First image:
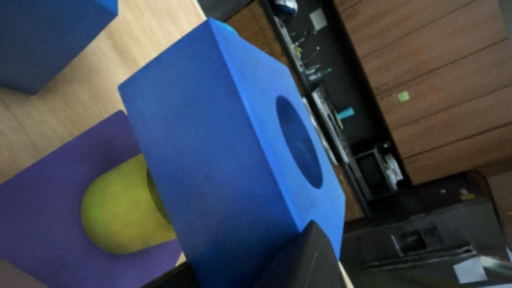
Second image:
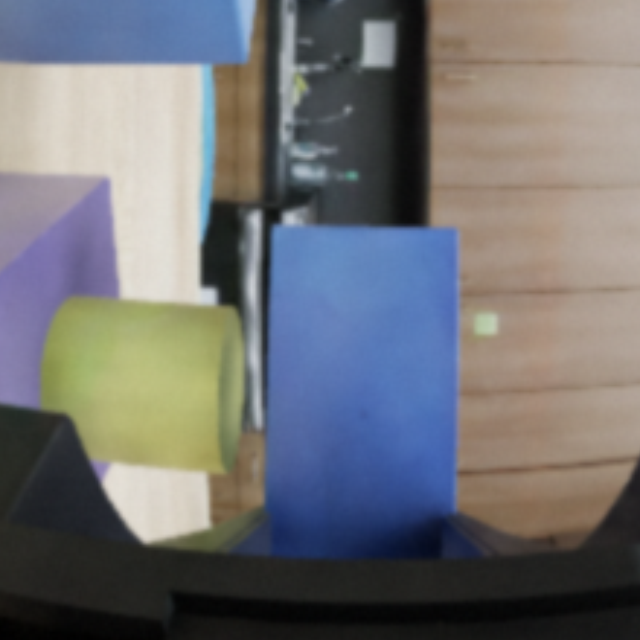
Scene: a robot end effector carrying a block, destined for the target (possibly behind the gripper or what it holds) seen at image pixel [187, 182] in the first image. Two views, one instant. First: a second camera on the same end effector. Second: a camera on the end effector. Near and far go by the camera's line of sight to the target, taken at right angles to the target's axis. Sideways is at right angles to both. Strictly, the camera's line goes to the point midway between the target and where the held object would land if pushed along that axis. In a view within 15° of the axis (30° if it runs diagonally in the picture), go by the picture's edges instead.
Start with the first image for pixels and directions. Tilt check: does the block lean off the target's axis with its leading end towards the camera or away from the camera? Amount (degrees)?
0°
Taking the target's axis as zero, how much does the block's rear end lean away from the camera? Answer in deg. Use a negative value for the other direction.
0
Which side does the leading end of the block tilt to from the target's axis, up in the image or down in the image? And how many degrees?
up, 1°
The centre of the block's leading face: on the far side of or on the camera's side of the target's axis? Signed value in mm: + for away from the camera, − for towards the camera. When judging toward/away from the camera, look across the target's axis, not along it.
+13.5
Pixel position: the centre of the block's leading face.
(226, 171)
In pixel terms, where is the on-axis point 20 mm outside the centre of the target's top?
(226, 165)
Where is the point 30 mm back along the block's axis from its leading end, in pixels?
(286, 146)
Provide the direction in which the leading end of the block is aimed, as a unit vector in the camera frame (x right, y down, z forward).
[-0.84, 0.37, 0.40]
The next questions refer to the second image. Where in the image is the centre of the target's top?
(232, 389)
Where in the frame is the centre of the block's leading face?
(283, 394)
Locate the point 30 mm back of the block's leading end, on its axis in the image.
(410, 396)
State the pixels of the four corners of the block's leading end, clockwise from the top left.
(269, 221), (299, 250), (294, 503), (262, 600)
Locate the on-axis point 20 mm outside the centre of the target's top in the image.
(323, 393)
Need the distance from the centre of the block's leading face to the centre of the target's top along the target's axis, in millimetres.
10.1 mm
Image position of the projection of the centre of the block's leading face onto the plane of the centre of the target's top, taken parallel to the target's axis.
(241, 392)
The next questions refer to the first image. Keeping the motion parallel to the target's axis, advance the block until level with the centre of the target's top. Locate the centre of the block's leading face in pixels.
(208, 179)
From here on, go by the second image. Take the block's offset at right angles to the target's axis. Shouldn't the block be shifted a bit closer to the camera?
Yes
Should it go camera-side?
Yes.
